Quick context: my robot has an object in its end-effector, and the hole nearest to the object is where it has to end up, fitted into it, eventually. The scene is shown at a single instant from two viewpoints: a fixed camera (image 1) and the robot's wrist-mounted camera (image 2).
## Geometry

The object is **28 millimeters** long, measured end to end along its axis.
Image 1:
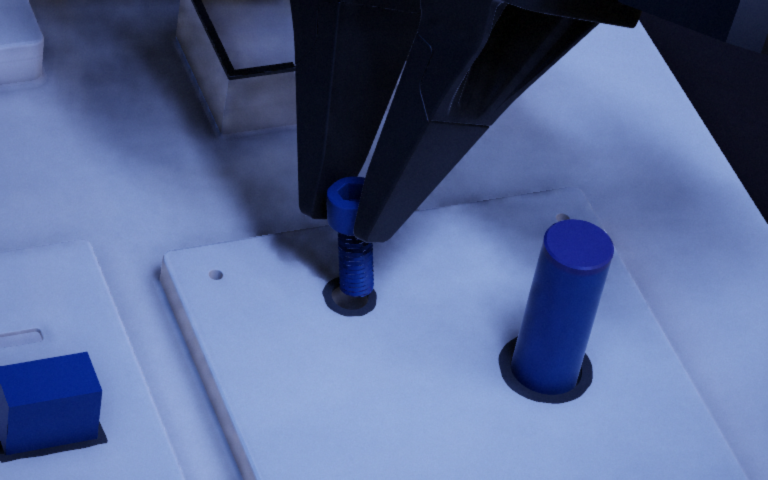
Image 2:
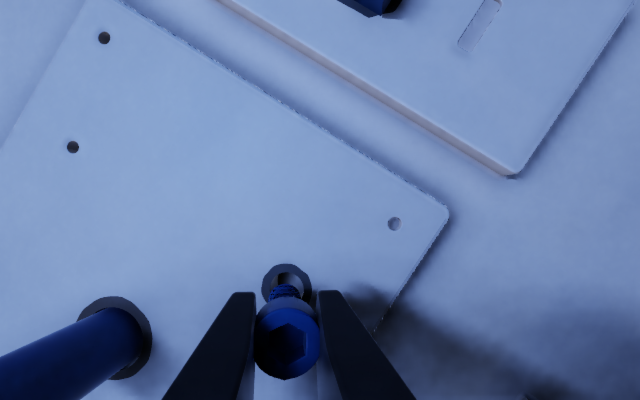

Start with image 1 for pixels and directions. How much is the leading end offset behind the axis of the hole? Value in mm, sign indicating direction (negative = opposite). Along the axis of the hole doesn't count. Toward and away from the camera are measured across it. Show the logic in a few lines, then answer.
Image 1: leading end at [356, 287], hole at [350, 296]
Image 2: leading end at [284, 299], hole at [286, 289]
Let g be the gap along the axis, d the offset away from image 1's camera, and s the offset to the right in image 1
s ≈ 1.2 mm
In image 1 it looks 2.2 mm out along the axis: 0.7 g + 0.71 d = 2.2
In image 2 it looks 1.0 mm across the axis (right is positive): 0.9 d - 0.43 s = 1.0
Solving: g = 1.4 mm, d = 1.7 mm
Answer: +1.7
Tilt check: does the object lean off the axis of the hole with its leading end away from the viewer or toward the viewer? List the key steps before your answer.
If it were straight, the object would be seen about 45° from end-on
It's seen about 51° from end-on
Its rear end leans 51 - 45 = 6° away from the viewer, so its leading end points toward the viewer
Answer: Toward
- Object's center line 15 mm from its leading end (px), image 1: [355, 237]
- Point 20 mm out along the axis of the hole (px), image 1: [361, 236]
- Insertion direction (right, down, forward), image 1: [-0.14, 0.70, 0.70]
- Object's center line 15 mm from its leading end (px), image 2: [285, 319]
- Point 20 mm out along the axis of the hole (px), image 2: [268, 315]
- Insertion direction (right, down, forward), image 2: [0.09, -0.01, 1.00]
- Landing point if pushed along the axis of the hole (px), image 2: [285, 297]
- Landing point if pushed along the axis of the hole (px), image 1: [356, 292]
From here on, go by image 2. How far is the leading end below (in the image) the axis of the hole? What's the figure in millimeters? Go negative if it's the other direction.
+2.1
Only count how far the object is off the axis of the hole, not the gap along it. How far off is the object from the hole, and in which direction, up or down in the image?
2.1 mm down
